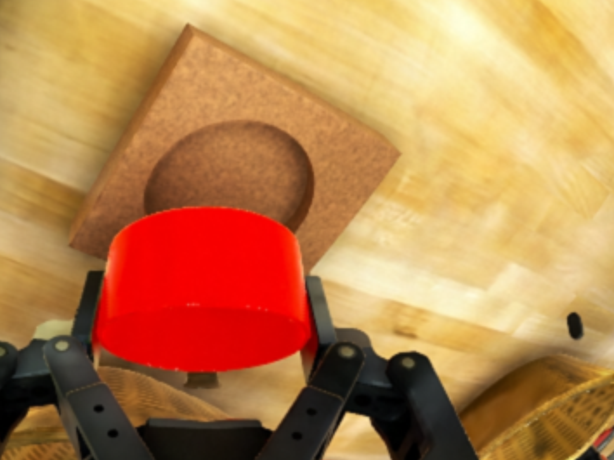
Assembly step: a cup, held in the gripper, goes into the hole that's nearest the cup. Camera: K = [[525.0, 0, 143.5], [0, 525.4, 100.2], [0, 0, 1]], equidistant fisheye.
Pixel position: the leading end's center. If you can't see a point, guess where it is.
[204, 255]

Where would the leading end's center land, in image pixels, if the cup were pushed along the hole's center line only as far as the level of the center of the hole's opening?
[194, 210]

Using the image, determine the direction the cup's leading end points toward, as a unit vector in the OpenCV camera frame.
[0.07, -0.71, 0.70]

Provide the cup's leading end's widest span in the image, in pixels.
188

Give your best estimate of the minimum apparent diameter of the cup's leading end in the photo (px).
89

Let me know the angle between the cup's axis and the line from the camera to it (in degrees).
62

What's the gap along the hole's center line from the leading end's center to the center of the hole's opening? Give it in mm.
30 mm

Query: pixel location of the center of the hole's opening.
[231, 200]

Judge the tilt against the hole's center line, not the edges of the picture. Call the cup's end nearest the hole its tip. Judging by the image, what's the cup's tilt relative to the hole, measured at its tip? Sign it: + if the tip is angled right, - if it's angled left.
13°

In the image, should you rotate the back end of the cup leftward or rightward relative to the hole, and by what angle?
Rightward, 13°

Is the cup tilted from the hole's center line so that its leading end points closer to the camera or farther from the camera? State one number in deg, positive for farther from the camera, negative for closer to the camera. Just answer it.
-21
